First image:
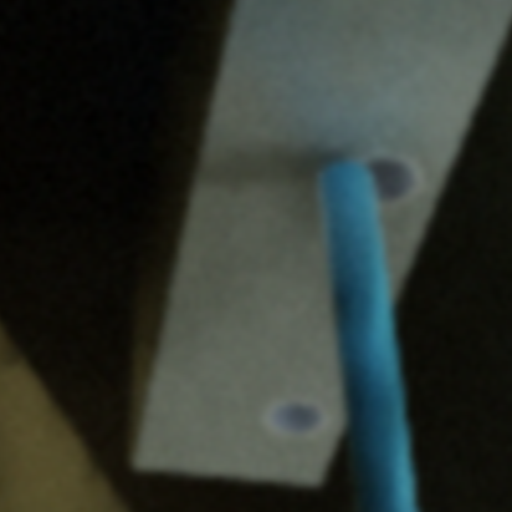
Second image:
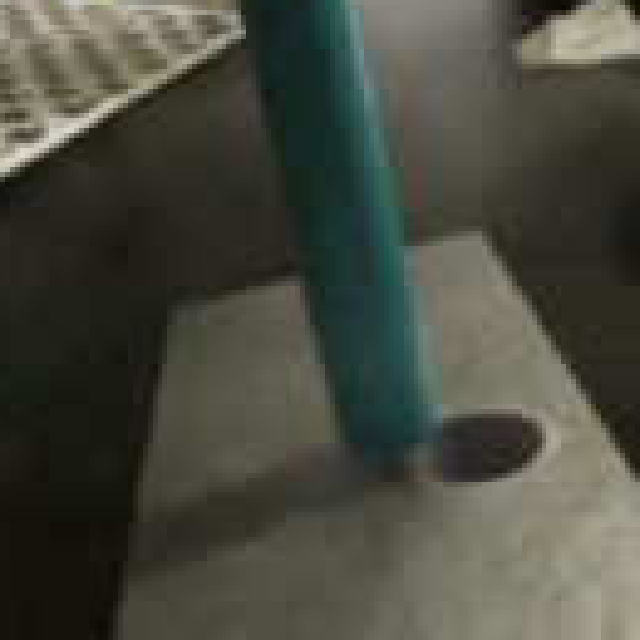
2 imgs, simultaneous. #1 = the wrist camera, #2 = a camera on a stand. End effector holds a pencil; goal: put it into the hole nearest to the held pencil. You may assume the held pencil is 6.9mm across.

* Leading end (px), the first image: (344, 173)
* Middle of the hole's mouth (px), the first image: (382, 180)
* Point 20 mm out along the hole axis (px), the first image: (390, 294)
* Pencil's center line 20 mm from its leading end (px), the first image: (360, 296)
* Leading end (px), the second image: (387, 433)
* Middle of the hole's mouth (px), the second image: (477, 446)
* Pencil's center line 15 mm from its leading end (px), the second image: (342, 225)
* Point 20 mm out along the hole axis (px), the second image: (389, 156)
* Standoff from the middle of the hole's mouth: 1.3 mm
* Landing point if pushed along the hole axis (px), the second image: (393, 452)
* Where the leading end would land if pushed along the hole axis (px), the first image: (344, 166)

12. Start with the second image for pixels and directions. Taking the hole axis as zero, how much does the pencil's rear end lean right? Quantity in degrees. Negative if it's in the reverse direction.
5

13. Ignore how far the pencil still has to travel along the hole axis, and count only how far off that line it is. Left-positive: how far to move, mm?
-5.4 mm

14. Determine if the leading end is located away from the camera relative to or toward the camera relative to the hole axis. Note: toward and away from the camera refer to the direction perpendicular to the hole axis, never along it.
Away

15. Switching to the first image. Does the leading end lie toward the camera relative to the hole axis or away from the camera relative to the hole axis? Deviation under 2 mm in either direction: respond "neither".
Toward

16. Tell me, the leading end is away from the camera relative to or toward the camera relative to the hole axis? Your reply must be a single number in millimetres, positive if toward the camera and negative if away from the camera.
3.0

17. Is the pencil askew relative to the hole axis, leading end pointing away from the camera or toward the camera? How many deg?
5° toward
